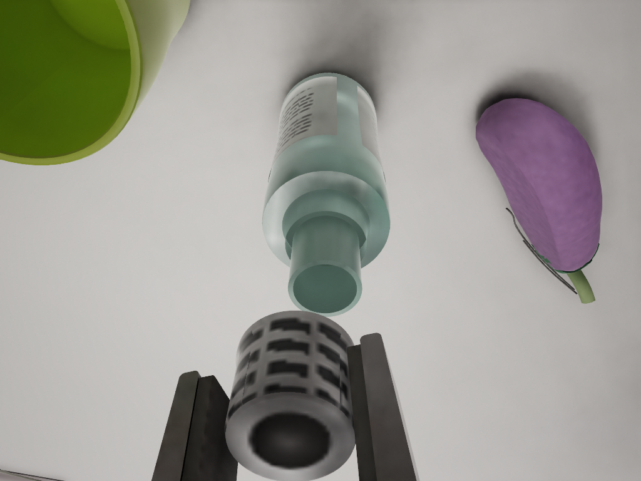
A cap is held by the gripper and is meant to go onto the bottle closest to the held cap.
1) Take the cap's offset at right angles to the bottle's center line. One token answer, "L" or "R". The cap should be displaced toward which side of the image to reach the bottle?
R
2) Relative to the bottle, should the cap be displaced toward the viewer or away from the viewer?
Away from the viewer
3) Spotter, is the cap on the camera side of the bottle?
Yes
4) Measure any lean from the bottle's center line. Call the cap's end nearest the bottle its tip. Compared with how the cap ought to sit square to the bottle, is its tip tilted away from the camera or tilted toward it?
Away from the camera
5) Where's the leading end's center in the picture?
[296, 358]
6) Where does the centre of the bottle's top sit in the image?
[324, 289]
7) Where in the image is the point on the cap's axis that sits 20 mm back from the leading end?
[291, 428]
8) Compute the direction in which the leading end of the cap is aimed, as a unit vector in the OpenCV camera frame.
[0.02, -0.49, 0.87]
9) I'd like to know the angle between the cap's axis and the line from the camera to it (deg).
42 deg
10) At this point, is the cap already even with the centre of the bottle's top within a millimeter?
no
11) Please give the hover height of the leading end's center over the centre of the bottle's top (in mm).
25.7 mm
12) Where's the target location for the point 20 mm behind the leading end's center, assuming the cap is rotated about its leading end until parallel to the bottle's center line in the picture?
[291, 435]
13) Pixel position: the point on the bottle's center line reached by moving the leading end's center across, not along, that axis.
[323, 362]
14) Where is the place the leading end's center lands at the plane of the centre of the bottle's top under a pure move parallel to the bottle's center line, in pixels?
[301, 286]
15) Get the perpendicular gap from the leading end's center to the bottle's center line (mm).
6.3 mm
